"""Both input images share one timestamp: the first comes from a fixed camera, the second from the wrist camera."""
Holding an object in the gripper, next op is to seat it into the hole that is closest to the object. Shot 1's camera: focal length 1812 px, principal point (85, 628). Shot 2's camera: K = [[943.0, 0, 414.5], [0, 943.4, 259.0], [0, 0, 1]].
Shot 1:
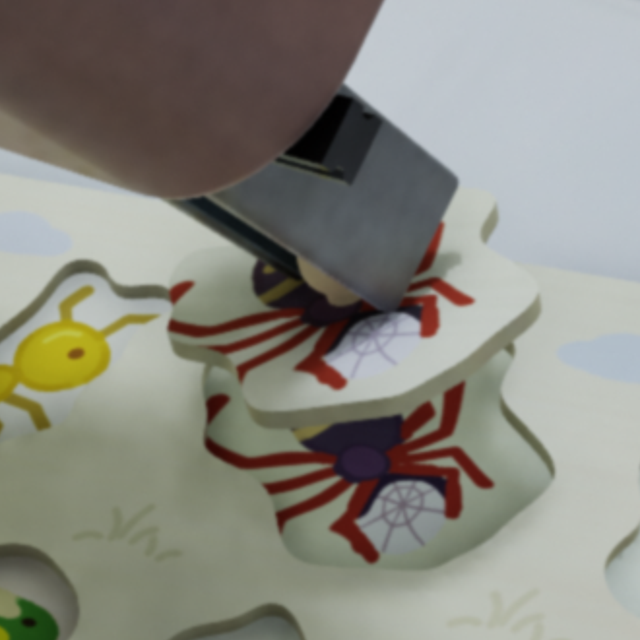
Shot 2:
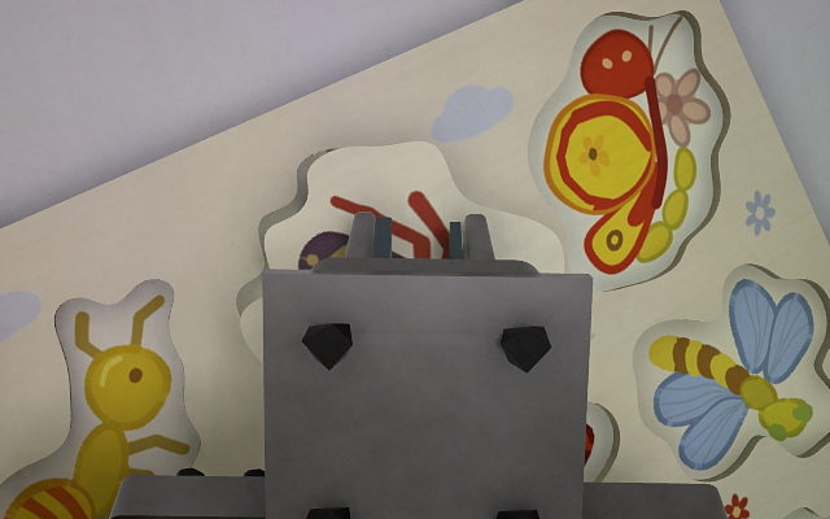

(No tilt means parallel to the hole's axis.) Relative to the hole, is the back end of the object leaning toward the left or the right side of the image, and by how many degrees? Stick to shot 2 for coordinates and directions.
Toward the left side, 16 degrees
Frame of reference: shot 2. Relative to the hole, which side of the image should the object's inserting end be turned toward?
Left
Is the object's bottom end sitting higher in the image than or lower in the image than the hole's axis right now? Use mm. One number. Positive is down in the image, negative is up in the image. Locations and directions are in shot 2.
4.1
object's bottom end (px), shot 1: (343, 305)
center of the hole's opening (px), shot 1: (371, 424)
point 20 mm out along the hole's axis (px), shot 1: (371, 342)
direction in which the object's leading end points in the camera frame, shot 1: [0.29, 0.72, 0.63]
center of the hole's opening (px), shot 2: (382, 281)
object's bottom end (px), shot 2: (405, 299)
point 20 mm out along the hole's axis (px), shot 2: (405, 280)
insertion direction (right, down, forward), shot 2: [-0.28, 0.03, 0.96]
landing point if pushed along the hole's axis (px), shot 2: (371, 298)
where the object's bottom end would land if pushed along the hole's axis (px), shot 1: (344, 430)
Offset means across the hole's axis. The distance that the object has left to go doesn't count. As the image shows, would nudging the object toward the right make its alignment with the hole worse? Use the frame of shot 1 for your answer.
No
